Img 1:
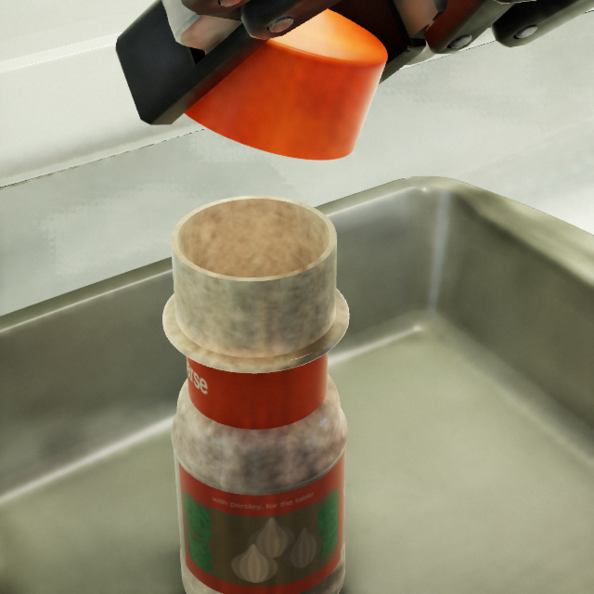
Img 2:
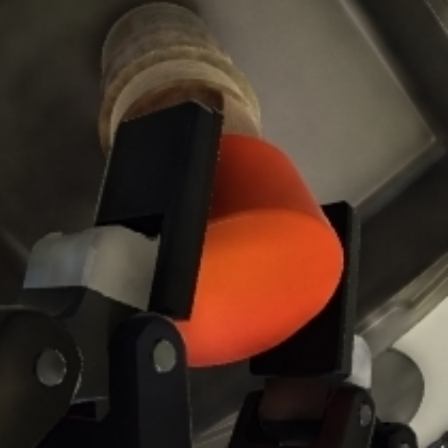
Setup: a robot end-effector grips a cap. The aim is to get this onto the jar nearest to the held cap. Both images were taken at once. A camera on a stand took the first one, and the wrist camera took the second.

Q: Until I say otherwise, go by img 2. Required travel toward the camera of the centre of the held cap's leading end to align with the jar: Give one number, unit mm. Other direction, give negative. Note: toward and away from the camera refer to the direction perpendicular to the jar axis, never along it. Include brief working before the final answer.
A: Img 2: leading end at (202, 217), jar at (189, 154)
Img 1: leading end at (260, 115), jar at (253, 235)
Let g be the gap along the axis, d the offset away from img 2's camera, and s the offset to the right in img 2
s ≈ -0.8 mm
In img 2 it looks 13.4 mm out along the axis: 0.36 g + 0.93 d + 0.01 s = 13.4
In img 1 it looks 26.1 mm out along the axis: 0.85 g + 0.05 d + 0.52 s = 26.1
Solving: g = 31.1 mm, d = 2.4 mm
Answer: +2.4
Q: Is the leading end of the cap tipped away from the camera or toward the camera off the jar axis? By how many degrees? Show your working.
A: If it were straight, the cap would be seen about 26° from end-on
It's seen about 46° from end-on
Its tail end leans 46 - 26 = 20° away from the camera, so its leading end points toward the camera
Answer: 20° toward
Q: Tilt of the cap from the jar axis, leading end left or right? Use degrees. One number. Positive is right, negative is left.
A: -5
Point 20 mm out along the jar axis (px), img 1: (251, 159)
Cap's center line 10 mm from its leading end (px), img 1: (274, 73)
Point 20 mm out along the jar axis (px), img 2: (198, 186)
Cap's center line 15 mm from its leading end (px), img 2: (224, 269)
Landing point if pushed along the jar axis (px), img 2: (188, 163)
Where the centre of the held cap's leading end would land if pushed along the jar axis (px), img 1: (263, 236)
